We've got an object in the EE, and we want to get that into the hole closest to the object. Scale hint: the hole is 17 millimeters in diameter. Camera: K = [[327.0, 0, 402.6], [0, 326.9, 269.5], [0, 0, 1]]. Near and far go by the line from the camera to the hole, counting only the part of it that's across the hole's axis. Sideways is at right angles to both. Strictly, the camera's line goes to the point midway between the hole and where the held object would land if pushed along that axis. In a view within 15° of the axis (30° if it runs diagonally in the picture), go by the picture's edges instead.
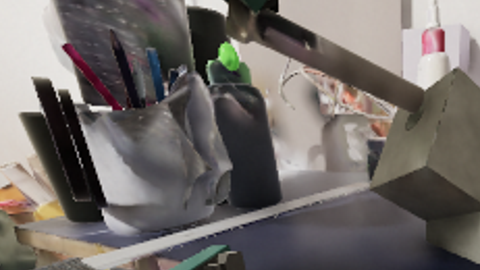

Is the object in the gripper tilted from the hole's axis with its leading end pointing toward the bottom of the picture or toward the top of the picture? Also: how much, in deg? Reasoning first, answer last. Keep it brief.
Leading end at (417, 101)
50 mm back along its center line: (342, 65)
If it were straight, that would be at (349, 46)
The difference has a component of 19.3 px toward the bottom of the picture
At about 1.97 px/mm, that's 19.3 / 1.97 = 9.8 mm
Its tail end leans asin(9.8 / 50) = 11° that way, so its leading end points toward the top of the picture
So: up, 11°
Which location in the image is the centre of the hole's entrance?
(414, 116)
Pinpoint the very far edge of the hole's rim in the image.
(411, 113)
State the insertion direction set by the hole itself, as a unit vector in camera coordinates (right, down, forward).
[0.78, 0.34, 0.52]
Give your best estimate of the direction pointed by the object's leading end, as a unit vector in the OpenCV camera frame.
[0.86, 0.16, 0.48]
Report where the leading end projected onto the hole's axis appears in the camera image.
(409, 112)
